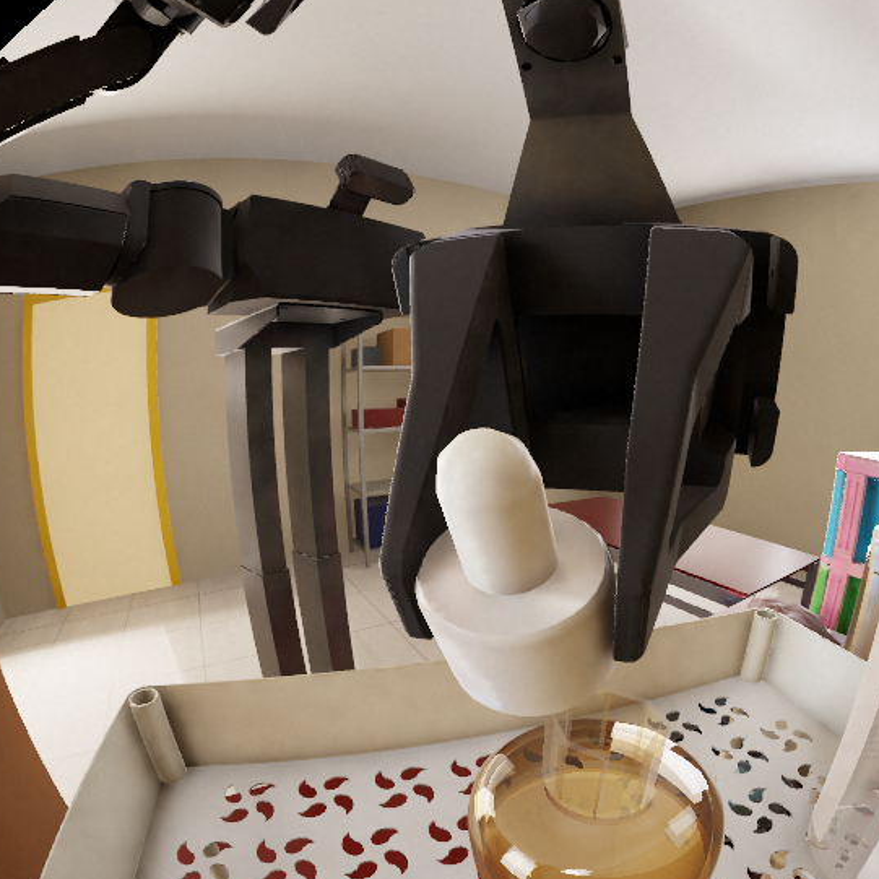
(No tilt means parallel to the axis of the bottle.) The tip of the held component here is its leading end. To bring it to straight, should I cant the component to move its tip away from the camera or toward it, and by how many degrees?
Tip toward the camera, 25°
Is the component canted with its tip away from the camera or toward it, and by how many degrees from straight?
Tip away from the camera, 25°
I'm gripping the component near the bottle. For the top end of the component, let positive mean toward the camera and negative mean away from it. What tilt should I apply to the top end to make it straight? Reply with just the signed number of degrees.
-25
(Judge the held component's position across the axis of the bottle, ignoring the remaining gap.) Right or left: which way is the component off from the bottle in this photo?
It's off to the left.
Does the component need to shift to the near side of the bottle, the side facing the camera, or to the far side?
far
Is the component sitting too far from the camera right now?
No
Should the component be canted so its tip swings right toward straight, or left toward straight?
Left
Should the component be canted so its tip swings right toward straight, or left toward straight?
Left
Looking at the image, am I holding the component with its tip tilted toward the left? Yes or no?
No
